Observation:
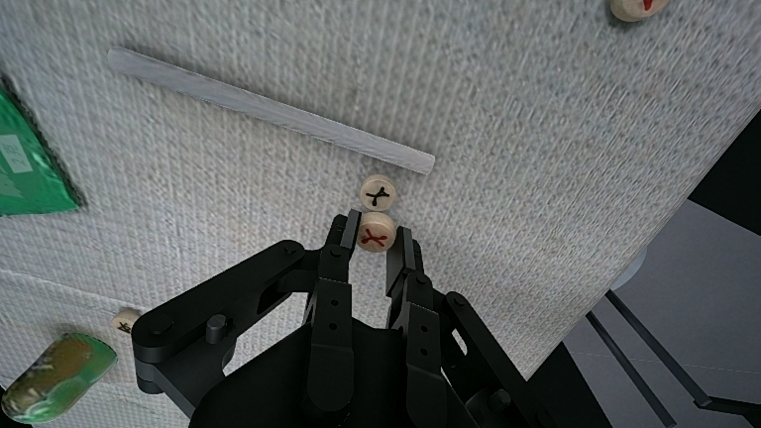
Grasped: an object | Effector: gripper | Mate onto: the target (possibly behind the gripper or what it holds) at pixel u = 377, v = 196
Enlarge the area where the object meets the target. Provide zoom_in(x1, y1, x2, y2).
zoom_in(320, 160, 420, 260)
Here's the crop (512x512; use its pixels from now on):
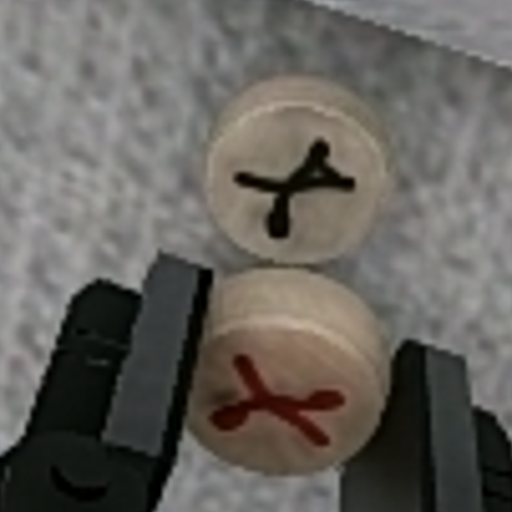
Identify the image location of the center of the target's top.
(296, 189)
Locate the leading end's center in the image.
(285, 342)
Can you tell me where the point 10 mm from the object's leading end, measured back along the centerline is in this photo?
(277, 398)
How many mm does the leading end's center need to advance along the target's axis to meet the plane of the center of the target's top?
23.2 mm
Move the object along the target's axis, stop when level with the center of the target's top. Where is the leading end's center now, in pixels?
(293, 246)
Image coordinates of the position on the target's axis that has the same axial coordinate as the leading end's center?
(288, 280)
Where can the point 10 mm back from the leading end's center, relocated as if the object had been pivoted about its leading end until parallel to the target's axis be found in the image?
(281, 390)
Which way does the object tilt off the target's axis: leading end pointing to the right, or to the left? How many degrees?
2° right
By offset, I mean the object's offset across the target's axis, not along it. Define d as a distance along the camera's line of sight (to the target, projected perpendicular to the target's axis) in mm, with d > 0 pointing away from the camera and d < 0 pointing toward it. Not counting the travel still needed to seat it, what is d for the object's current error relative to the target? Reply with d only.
8.5
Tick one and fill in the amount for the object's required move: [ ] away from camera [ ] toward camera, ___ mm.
Toward camera, 8.5 mm
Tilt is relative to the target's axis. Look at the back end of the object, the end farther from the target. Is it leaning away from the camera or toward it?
Away
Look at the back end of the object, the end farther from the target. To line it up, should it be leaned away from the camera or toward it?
Toward it
